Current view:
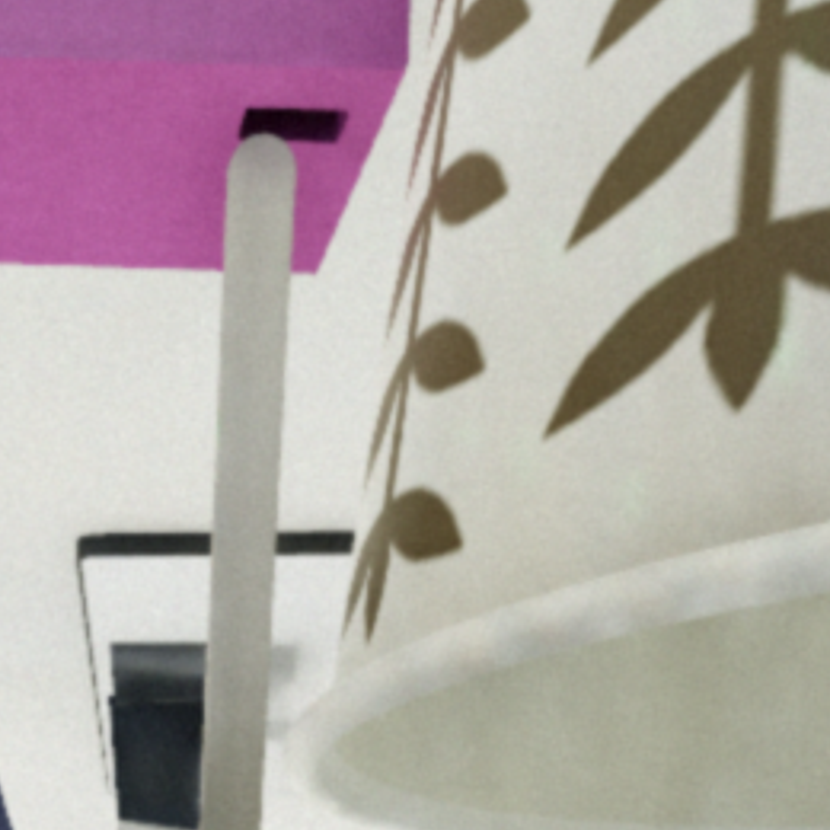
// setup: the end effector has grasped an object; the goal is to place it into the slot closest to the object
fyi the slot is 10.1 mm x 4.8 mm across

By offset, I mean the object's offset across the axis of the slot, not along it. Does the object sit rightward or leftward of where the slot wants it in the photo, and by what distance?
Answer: Leftward, 3 mm
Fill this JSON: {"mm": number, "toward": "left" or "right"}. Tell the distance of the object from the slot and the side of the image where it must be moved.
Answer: {"mm": 3, "toward": "right"}
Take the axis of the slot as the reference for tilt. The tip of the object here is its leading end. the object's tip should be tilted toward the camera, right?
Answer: no
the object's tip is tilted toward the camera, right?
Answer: yes
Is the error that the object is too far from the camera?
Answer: No
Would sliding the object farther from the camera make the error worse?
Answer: No
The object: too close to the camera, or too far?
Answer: Too close
